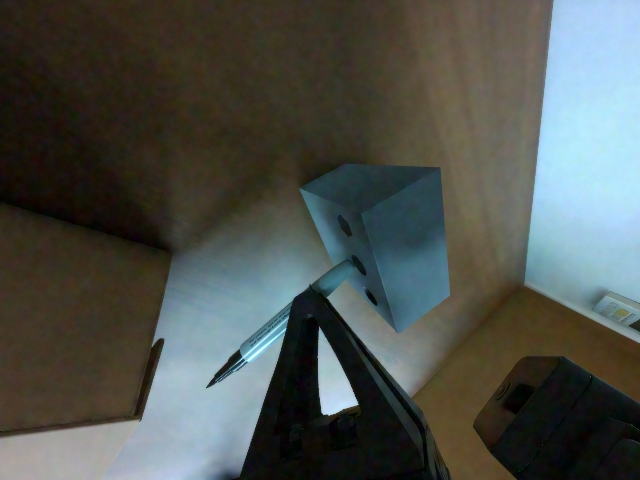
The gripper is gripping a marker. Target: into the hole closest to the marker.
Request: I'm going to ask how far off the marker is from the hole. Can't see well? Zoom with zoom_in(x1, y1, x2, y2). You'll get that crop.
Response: zoom_in(290, 210, 390, 310)
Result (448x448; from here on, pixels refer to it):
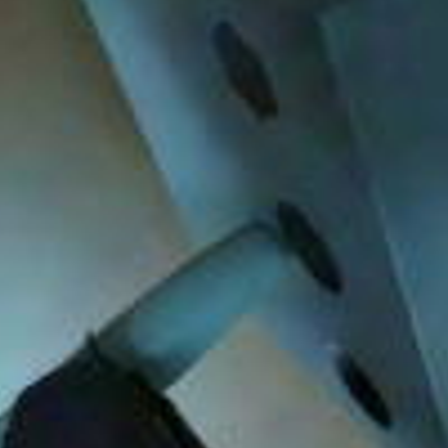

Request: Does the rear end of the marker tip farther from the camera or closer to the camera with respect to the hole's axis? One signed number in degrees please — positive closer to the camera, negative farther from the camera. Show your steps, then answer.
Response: If it were straight, the marker would be seen about 75° from end-on
It's seen about 89° from end-on
Its rear end leans 89 - 75 = 14° farther from the camera, so its leading end points closer to the camera
So: -14

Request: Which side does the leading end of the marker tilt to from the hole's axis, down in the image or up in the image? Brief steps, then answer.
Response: Leading end at (276, 236)
20 mm back along its center line: (167, 330)
If it were straight, that would be at (154, 313)
The difference has a component of 20.8 px down in the image
At about 7.46 px/mm, that's 20.8 / 7.46 = 2.8 mm
Its rear end leans asin(2.8 / 20) = 8° that way, so its leading end points up in the image
So: up
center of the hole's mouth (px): (308, 247)
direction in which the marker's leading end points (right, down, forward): [0.75, -0.66, -0.03]
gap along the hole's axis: 2.8 mm
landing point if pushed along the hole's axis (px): (293, 226)
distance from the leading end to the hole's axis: 3.5 mm
